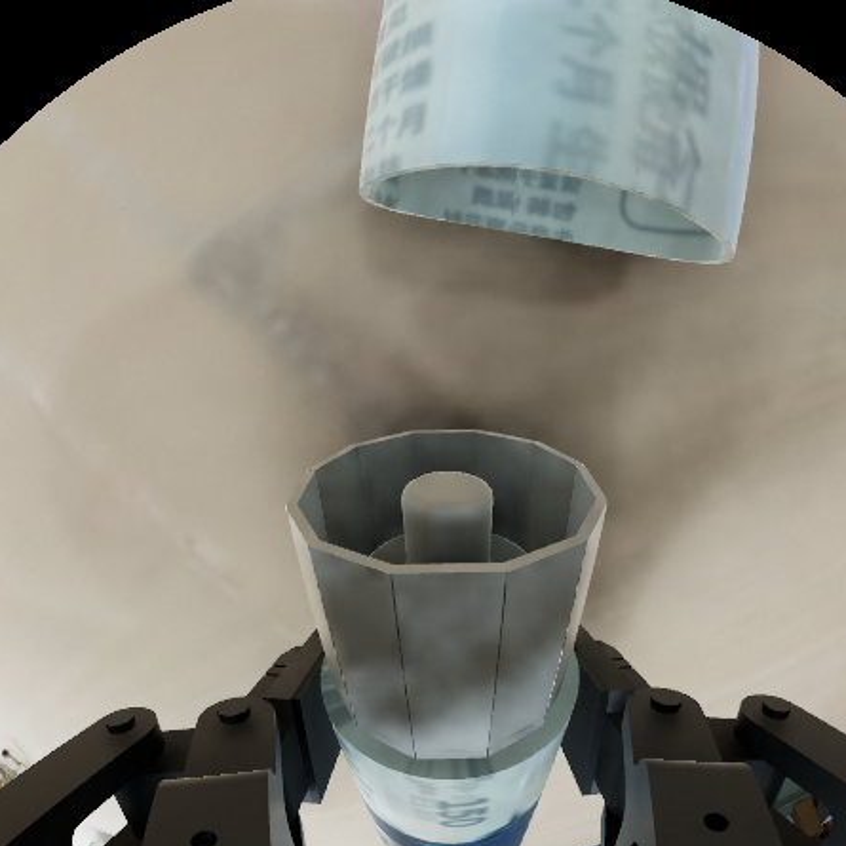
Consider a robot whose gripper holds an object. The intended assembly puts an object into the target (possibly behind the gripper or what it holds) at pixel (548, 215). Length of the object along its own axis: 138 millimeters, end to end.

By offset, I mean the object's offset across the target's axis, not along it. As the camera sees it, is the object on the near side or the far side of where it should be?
the near side

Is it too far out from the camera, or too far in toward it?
Too far in toward the camera, 10.5 mm.

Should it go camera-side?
No.

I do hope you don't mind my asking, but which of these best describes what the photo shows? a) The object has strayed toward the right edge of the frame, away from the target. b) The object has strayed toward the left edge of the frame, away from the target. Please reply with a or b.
b

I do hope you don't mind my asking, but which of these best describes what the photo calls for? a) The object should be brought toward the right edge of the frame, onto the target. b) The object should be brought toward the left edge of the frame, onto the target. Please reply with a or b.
a

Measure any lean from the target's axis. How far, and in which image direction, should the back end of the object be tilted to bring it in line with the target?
6° to the left

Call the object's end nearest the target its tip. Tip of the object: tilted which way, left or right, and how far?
6° to the left
